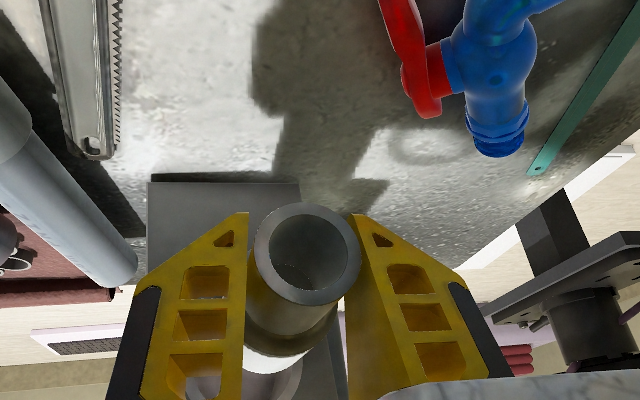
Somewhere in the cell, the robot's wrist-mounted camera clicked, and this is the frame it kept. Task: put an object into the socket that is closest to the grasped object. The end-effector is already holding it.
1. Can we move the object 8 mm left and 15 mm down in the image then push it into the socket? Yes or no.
No. Tilt the object's back end 3 degrees right, pivoting on its leading end. Then make that move, and slide it straight in.
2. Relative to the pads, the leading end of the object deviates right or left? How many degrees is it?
Left, 3 degrees
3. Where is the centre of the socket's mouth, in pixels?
[244, 359]
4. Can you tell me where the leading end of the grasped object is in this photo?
[266, 323]
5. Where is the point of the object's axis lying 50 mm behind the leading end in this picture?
[286, 288]
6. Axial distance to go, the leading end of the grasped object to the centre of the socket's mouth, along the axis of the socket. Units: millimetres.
Unclear when looking along the axis: probably 0 to 10 mm. A look from the side would settle it.
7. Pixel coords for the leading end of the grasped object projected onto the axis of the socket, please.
[245, 358]
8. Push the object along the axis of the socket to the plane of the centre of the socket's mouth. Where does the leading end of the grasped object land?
[265, 324]
